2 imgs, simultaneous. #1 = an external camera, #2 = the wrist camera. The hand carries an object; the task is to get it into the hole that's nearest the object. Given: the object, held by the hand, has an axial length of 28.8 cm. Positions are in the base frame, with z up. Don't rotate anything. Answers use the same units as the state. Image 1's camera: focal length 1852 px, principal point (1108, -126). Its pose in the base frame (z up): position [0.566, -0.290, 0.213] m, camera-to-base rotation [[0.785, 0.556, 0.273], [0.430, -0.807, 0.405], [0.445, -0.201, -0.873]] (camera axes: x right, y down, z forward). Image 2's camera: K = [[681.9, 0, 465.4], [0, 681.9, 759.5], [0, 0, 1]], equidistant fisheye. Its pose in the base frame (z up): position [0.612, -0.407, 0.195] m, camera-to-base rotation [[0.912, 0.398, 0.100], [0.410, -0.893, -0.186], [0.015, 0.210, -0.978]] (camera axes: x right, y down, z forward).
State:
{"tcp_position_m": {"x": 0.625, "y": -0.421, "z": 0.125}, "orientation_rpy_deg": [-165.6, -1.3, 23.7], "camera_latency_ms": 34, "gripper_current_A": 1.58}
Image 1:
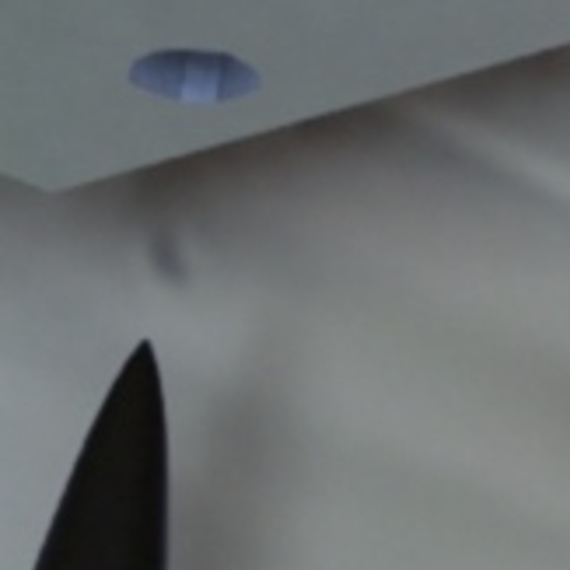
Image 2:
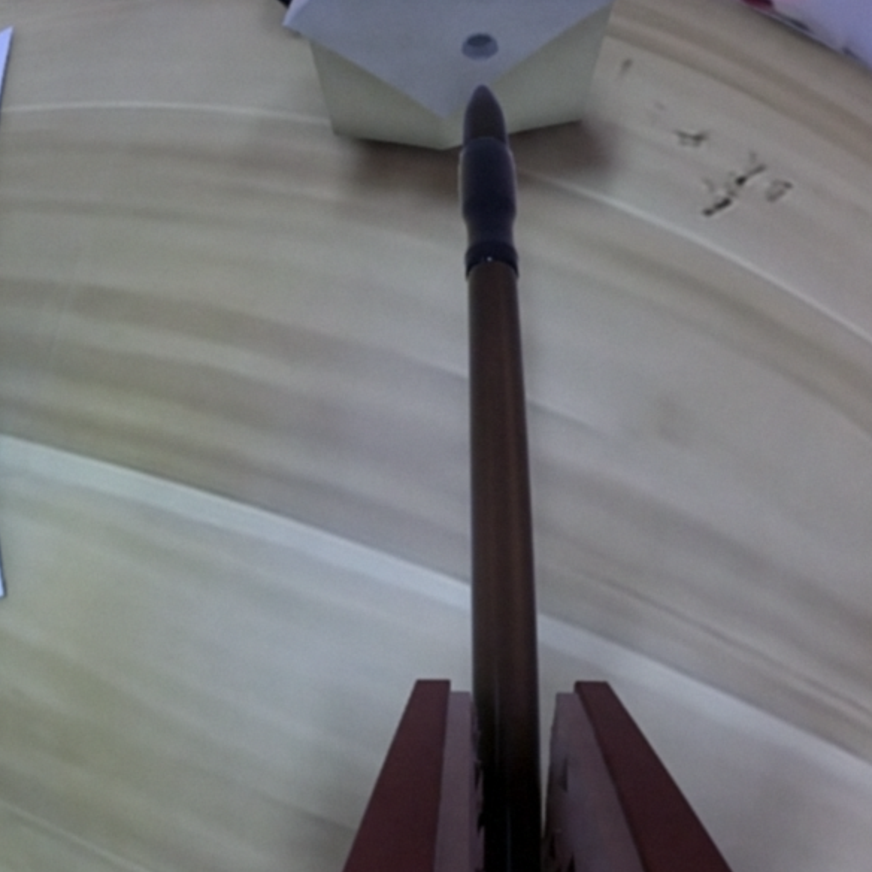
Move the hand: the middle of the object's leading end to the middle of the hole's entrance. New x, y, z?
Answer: {"x": 0.617, "y": -0.405, "z": 0.122}
